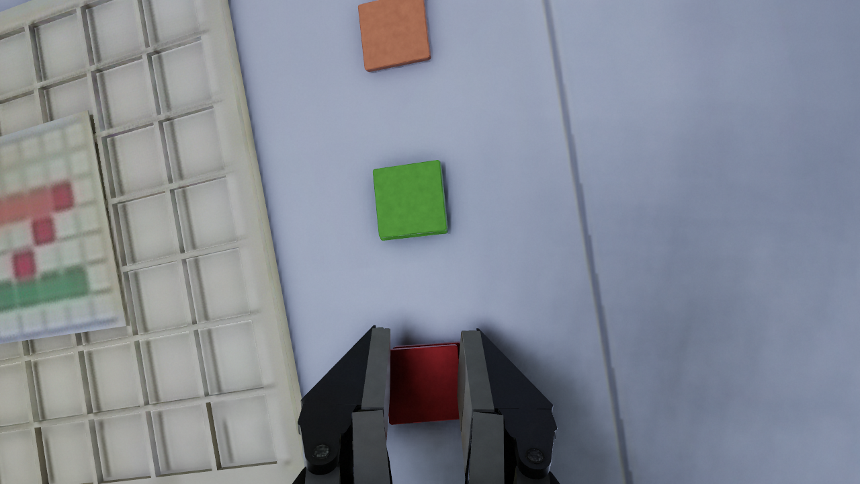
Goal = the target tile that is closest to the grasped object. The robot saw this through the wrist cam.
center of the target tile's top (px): (429, 380)
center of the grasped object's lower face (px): (423, 383)
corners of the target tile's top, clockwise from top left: (391, 347), (460, 342), (468, 414), (399, 417)
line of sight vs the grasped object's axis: 13 deg
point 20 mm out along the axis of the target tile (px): (415, 395)
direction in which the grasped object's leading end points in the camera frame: [-0.04, 0.05, 1.00]
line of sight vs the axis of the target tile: 19 deg
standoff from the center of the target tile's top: 6.3 mm
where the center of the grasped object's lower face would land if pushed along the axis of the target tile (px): (427, 378)

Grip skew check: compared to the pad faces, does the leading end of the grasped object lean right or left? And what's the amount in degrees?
Unclear from this view: probably between 20 deg left and 8 deg right. I'd look again from closer, or from another side.

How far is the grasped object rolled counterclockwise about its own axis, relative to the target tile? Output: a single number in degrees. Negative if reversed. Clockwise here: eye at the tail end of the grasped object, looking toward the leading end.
-2

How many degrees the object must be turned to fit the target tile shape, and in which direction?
2° counterclockwise

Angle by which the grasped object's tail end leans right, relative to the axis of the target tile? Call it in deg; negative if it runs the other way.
15

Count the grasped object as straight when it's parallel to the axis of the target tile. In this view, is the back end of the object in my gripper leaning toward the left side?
No

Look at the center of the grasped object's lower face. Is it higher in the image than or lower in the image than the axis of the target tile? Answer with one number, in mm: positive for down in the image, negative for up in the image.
-0.5

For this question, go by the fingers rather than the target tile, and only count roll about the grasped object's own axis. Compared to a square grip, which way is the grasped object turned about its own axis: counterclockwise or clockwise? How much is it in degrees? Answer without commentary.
counterclockwise, 5 deg
